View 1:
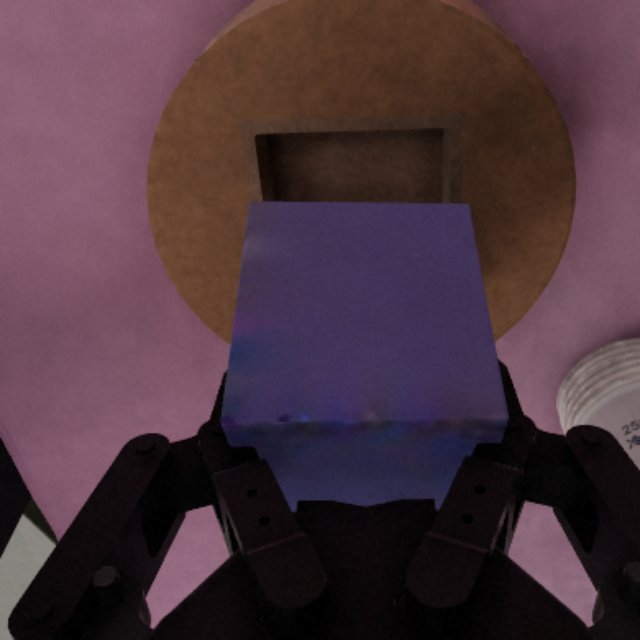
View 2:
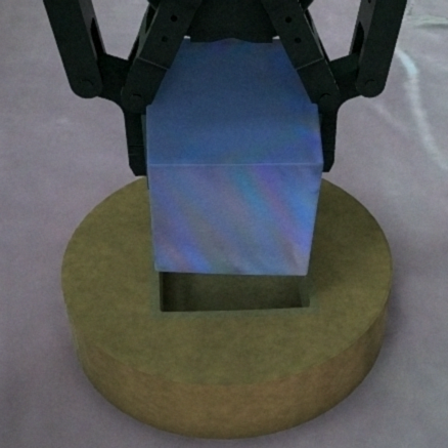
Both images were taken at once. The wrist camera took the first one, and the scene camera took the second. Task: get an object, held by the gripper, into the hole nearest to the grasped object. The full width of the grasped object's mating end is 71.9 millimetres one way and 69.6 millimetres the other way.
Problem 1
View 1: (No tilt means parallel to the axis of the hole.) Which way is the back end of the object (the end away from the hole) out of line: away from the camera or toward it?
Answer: Away from the camera
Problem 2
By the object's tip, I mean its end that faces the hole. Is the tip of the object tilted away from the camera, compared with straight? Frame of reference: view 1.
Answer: No
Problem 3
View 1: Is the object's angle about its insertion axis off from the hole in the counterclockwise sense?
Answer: No.
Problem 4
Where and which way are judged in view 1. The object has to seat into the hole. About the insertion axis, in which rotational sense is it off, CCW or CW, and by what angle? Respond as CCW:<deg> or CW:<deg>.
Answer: CW:3
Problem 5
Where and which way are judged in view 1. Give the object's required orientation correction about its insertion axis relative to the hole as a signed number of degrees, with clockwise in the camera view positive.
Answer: -3°
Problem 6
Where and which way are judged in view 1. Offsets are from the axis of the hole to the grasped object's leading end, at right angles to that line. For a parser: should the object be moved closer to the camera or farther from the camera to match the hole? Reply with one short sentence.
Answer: It should be moved closer to the camera.
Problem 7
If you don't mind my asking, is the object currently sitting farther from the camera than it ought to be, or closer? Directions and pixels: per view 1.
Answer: farther
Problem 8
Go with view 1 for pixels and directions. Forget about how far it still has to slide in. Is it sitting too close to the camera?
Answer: No
